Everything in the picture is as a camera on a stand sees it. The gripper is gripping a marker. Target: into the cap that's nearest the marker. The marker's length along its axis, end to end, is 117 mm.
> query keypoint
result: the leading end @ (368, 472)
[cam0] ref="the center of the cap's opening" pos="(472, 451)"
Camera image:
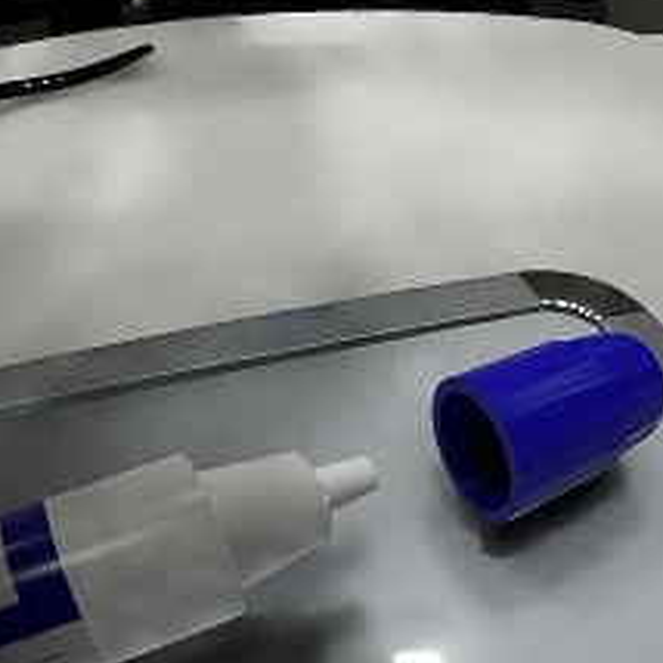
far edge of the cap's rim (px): (448, 461)
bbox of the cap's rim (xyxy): [439, 391, 510, 510]
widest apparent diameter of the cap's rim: 126 px
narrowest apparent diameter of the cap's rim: 56 px
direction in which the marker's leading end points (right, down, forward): [0.89, -0.30, 0.34]
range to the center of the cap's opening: 8.2 cm
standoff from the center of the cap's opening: 14 mm
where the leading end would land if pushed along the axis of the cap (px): (473, 430)

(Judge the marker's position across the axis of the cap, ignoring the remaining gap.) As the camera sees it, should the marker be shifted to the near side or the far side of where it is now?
the far side

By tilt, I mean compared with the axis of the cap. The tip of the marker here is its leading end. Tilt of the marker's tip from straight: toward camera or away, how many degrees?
Away, 4°

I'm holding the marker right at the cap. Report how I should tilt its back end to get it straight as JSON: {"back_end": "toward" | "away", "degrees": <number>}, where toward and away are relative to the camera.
{"back_end": "away", "degrees": 4}

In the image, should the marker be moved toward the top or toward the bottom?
Bottom

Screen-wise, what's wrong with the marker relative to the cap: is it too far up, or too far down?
It's too far up on the screen.
